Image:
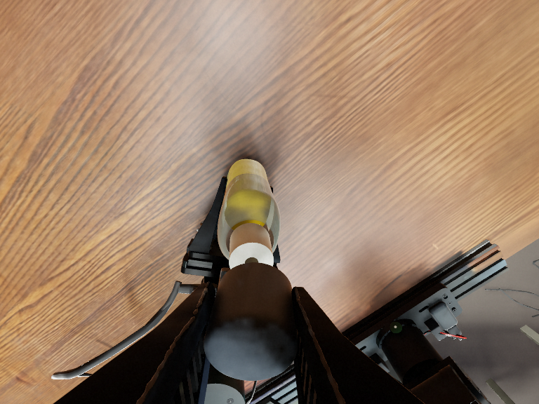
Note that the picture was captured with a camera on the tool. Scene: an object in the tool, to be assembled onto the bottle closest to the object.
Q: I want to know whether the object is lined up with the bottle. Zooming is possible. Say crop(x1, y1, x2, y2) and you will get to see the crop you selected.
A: crop(120, 164, 360, 404)
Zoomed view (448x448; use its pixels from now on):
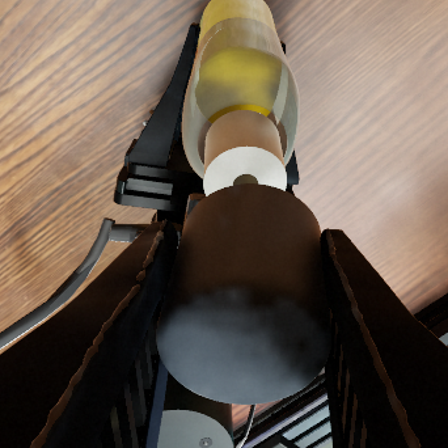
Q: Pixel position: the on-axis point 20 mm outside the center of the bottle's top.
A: [248, 228]
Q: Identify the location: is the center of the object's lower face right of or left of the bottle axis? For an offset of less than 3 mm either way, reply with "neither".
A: neither
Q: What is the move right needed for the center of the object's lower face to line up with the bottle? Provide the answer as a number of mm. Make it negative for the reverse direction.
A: -0.7
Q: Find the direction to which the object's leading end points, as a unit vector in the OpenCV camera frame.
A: [0.00, -0.36, 0.93]
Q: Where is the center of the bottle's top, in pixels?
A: [245, 184]
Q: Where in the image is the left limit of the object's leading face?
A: [182, 243]
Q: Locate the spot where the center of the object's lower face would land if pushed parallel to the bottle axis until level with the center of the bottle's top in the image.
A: [246, 159]
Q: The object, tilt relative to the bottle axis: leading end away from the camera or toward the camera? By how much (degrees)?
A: 0.4° away
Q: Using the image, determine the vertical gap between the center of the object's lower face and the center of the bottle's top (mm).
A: 35.1
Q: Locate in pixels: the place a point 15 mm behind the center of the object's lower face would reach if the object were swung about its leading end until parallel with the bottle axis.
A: [256, 296]
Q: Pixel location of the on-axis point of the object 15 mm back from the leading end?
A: [247, 296]
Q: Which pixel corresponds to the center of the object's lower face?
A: [252, 242]
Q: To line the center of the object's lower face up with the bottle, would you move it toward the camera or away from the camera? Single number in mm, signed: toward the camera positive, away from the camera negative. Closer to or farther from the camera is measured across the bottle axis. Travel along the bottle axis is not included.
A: -9.1
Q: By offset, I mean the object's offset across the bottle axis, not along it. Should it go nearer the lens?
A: No
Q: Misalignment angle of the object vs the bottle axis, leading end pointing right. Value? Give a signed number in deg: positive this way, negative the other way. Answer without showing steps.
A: 6.4
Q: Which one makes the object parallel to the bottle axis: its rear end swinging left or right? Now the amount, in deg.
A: 6.4° right
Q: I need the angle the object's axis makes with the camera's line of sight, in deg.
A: 42.2
